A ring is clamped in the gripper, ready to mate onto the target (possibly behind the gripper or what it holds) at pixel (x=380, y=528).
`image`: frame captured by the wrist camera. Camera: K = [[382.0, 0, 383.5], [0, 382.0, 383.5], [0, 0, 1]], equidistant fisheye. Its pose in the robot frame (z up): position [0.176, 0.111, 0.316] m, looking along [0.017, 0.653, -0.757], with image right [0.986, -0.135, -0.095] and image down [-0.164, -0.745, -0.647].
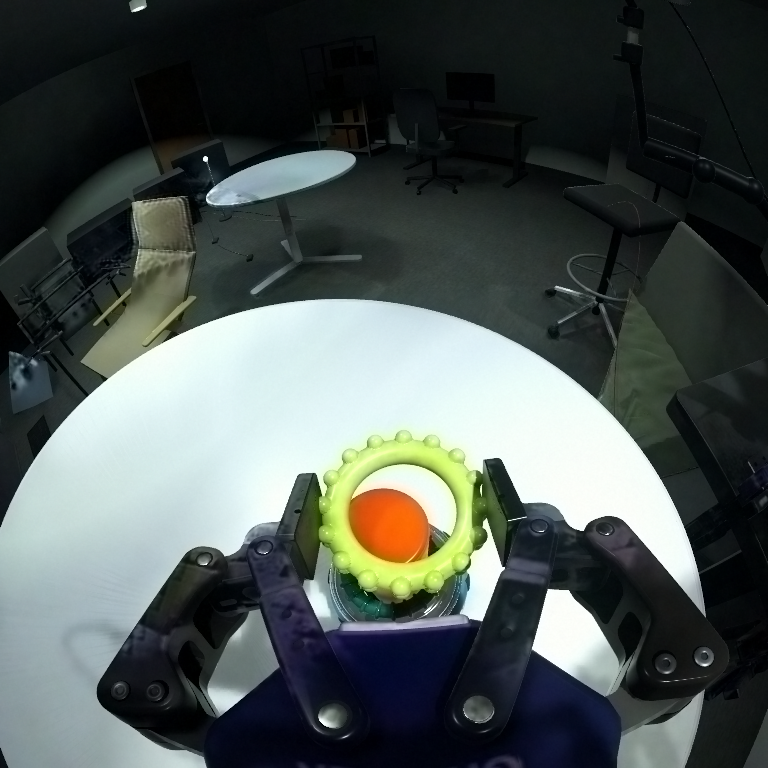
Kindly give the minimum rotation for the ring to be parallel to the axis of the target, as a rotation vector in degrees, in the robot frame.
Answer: [-4, 0, 0]
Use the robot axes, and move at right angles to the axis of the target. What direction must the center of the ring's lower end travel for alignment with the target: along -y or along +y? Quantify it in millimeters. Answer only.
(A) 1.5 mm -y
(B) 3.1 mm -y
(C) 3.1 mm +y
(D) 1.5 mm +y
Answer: A
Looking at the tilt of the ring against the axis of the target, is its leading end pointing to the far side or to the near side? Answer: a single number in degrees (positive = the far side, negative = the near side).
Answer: 4
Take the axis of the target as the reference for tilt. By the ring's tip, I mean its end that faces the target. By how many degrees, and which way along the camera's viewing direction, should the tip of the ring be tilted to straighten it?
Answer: 4° toward the camera
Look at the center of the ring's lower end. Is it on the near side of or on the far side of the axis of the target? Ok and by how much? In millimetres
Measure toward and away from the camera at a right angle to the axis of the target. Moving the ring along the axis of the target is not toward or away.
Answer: far side, 0.8 mm
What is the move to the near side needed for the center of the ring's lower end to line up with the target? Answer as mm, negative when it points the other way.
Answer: 0.8
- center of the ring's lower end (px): [403, 517]
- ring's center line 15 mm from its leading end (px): [401, 505]
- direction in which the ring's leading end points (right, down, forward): [0.08, 0.60, 0.80]
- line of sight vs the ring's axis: 17°
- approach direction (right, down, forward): [0.09, 0.65, 0.76]
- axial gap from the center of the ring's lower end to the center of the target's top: 5.6 mm
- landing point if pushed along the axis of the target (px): [403, 521]
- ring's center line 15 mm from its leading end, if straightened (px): [401, 503]
